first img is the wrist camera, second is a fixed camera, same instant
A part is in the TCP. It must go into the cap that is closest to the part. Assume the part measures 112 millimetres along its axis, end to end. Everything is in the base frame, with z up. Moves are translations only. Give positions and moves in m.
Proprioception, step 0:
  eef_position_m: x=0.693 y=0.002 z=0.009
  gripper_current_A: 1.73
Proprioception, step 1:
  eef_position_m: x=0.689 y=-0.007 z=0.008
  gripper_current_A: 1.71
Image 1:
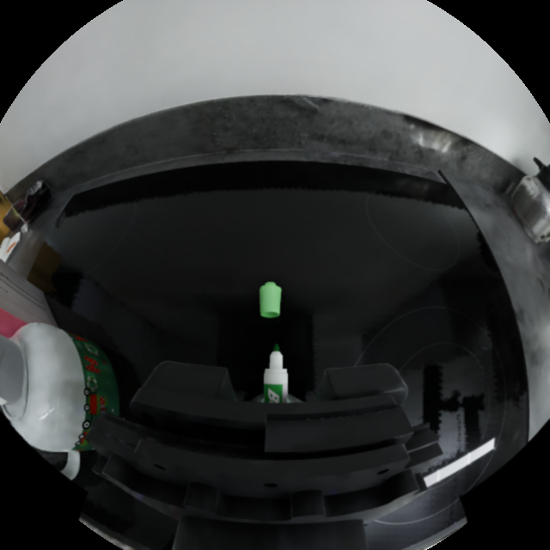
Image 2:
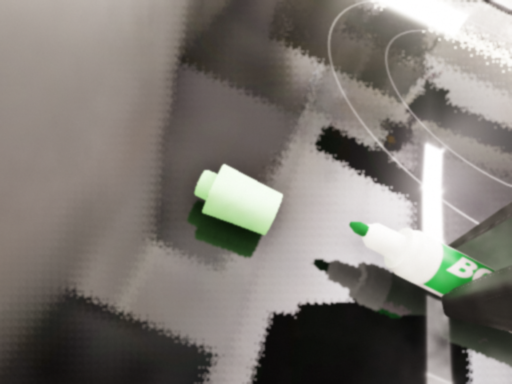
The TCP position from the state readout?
x=0.689 y=-0.007 z=0.008
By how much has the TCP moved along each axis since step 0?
x=-0.004 y=-0.009 z=-0.001
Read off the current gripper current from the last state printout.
1.71 A
